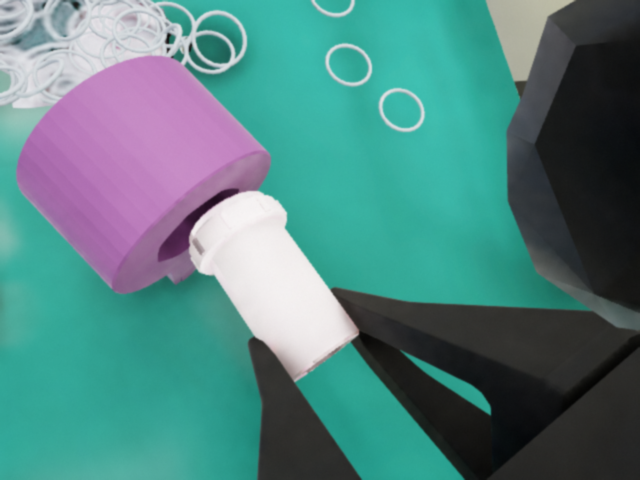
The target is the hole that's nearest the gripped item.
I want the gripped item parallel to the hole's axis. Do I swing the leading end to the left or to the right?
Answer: left
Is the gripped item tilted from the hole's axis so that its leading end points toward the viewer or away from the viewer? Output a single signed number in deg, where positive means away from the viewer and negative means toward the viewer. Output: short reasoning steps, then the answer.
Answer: If it were straight, the gripped item would be seen about 78° from end-on
It's seen about 66° from end-on
Its tail end leans 78 - 66 = 12° toward the viewer, so its leading end points away from the viewer
Answer: +12
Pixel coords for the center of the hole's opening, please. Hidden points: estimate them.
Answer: [199, 224]
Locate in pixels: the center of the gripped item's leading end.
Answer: [227, 219]
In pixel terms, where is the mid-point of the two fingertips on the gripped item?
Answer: [298, 327]
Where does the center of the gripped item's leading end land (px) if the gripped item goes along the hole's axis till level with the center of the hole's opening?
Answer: [218, 209]
